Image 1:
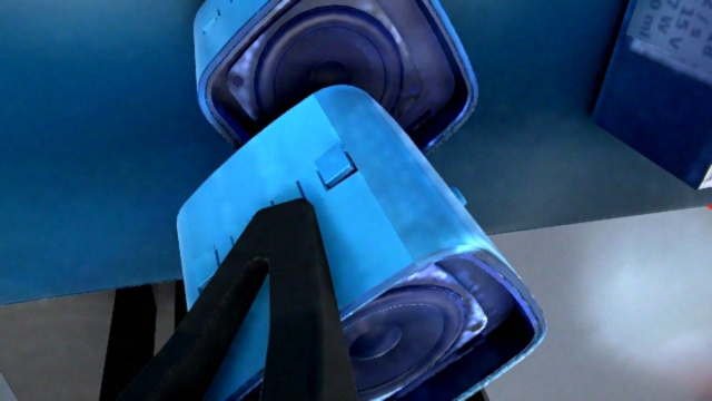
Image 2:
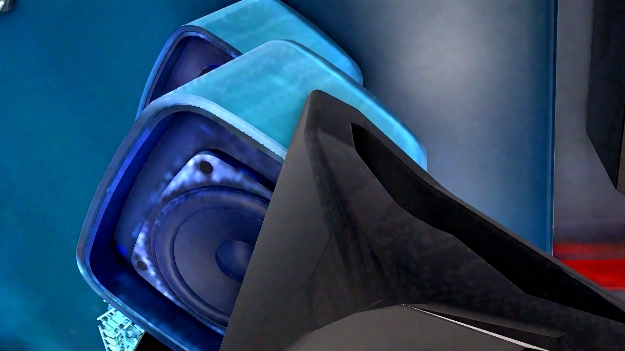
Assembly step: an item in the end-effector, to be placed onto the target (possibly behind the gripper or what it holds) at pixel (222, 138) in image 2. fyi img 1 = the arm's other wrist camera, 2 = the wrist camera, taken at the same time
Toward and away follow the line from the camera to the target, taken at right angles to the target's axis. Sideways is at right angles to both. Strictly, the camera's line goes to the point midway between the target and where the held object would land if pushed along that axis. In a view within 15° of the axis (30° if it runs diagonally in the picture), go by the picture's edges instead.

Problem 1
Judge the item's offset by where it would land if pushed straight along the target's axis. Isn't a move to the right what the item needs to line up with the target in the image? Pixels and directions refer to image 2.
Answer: No
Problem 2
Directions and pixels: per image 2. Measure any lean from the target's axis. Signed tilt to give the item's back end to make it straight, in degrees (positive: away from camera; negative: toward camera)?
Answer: +7°
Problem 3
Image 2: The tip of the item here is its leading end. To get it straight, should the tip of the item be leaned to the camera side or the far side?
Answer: Lean it 7° to the camera side.
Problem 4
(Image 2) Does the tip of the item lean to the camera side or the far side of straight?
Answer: It leans to the far side, by 7°.
